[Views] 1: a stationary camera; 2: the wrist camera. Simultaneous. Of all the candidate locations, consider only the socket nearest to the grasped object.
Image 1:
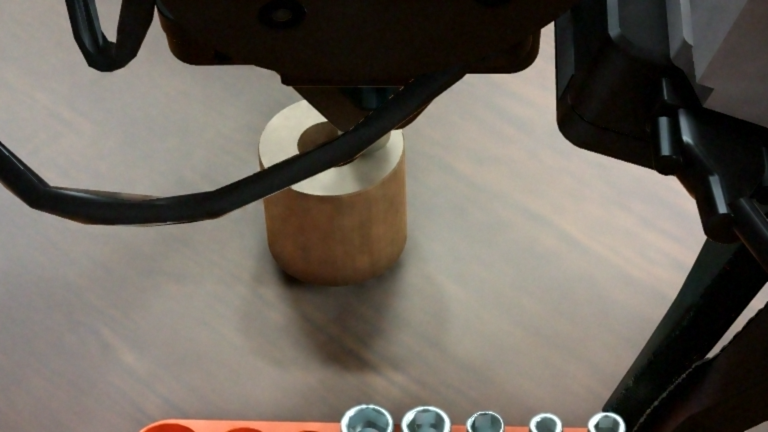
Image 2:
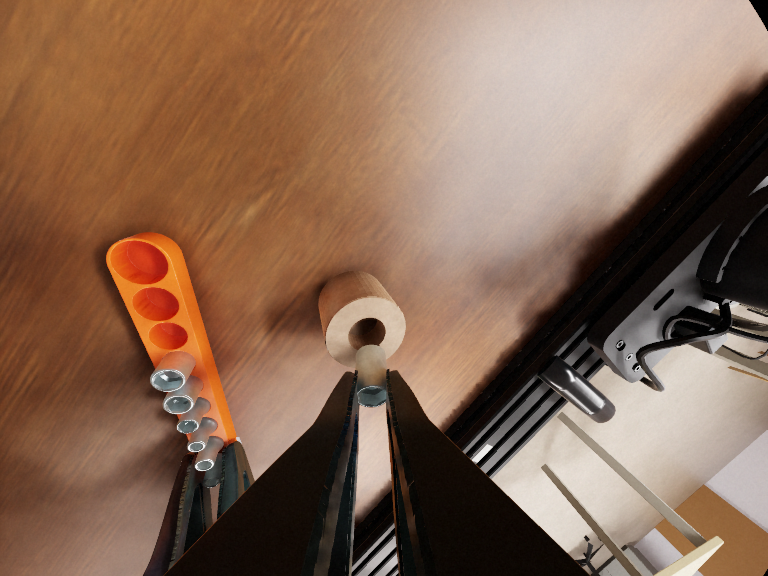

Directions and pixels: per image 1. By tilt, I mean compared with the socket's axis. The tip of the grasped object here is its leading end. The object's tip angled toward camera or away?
away
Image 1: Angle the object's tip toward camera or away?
toward
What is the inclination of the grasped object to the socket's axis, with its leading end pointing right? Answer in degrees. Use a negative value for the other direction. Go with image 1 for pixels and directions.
-6
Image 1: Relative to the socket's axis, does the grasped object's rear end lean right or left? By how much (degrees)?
right, 6 degrees
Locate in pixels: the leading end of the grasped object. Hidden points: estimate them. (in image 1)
(364, 132)
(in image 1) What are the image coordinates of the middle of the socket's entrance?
(331, 143)
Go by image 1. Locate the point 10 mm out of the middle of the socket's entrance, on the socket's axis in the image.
(329, 112)
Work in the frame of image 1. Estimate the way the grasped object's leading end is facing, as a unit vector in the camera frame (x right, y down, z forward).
[-0.09, 0.51, 0.86]
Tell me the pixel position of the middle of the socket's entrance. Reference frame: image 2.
(367, 334)
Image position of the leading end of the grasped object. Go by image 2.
(370, 354)
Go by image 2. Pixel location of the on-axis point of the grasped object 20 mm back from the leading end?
(372, 396)
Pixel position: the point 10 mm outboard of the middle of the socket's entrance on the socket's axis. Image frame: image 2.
(373, 348)
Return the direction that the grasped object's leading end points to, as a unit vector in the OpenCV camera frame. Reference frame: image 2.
[-0.07, -0.51, 0.86]
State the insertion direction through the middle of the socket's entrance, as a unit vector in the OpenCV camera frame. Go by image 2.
[-0.30, -0.39, 0.87]
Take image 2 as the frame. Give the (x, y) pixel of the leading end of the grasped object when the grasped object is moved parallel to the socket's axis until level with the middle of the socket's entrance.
(368, 350)
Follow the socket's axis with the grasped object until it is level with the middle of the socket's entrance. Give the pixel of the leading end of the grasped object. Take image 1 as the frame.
(364, 142)
